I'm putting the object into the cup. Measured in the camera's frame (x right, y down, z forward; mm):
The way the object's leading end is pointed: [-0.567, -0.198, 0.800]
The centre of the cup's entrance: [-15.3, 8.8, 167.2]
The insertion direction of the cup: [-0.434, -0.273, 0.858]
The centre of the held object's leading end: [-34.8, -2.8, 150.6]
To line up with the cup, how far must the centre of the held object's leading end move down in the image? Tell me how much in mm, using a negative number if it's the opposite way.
16
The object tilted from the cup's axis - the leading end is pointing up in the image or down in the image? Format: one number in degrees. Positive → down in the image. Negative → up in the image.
3.1
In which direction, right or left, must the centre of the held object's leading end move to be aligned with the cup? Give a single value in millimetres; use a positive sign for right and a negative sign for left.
23
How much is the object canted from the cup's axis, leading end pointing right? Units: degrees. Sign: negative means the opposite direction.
-8.9
